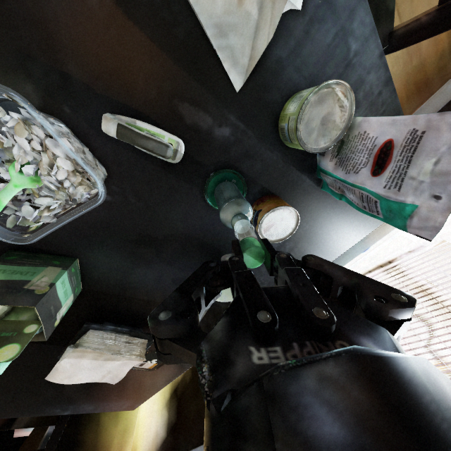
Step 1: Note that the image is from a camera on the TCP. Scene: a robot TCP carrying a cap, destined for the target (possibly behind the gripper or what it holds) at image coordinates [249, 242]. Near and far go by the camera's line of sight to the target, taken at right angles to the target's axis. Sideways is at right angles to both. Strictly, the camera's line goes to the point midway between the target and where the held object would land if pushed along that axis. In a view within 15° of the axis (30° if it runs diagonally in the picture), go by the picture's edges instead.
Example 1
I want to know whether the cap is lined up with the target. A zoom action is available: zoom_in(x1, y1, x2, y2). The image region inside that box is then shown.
zoom_in(190, 190, 290, 290)
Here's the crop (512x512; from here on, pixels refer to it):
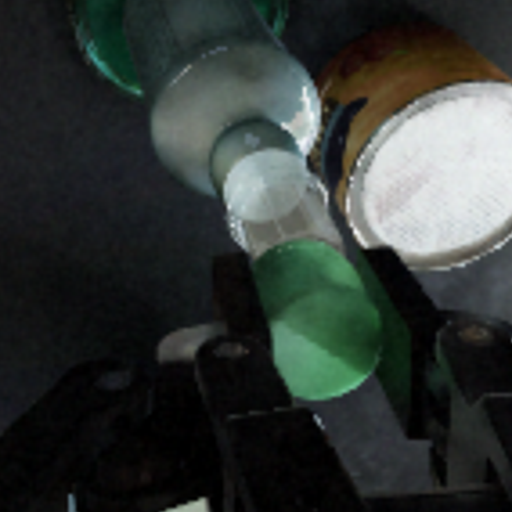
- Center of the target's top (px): (303, 265)
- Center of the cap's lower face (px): (298, 292)
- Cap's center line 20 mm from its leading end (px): (317, 338)
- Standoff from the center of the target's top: 8 mm
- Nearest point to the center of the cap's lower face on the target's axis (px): (314, 287)
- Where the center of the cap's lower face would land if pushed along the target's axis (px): (288, 270)

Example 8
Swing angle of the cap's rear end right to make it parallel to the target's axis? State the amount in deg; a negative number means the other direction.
0.0

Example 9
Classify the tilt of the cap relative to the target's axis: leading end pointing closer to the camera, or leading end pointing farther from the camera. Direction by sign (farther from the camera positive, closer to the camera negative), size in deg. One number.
+16.4

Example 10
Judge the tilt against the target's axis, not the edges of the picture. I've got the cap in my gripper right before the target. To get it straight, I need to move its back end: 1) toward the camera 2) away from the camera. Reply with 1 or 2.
2
